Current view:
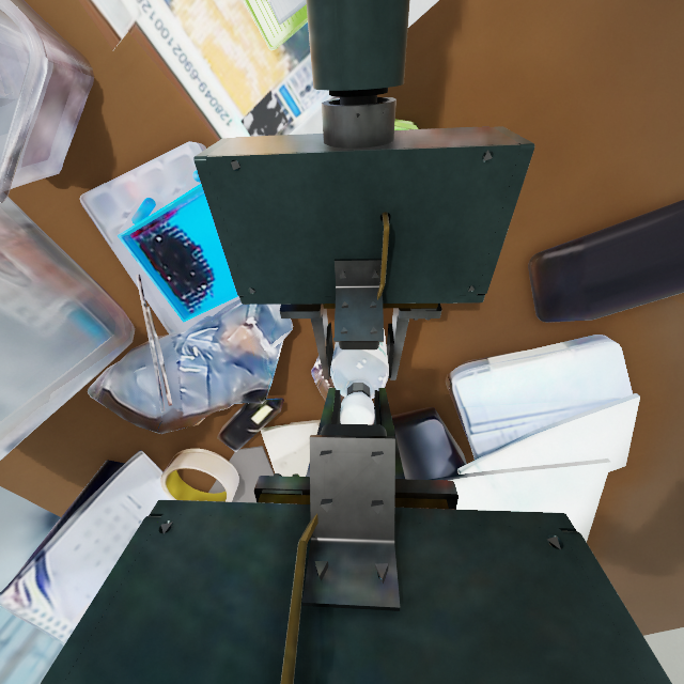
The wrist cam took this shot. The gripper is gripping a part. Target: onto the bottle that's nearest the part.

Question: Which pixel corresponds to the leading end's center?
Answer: (357, 407)
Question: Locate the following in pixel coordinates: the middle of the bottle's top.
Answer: (358, 400)
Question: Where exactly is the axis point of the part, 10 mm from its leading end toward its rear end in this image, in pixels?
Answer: (357, 416)
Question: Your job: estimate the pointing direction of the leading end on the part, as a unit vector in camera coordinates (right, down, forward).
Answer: [0.07, -0.35, 0.94]
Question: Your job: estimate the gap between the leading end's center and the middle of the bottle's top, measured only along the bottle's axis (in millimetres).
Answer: 11.8
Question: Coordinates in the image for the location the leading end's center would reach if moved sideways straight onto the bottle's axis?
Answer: (358, 411)
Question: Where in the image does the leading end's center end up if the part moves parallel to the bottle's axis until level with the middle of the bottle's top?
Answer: (357, 396)
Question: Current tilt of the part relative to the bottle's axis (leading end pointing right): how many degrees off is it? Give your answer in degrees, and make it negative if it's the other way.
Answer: 0
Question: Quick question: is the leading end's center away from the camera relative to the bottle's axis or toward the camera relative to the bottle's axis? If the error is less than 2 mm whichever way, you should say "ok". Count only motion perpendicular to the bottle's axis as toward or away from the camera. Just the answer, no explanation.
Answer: toward
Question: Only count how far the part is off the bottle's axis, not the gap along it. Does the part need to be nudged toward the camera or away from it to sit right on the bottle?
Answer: Away from it
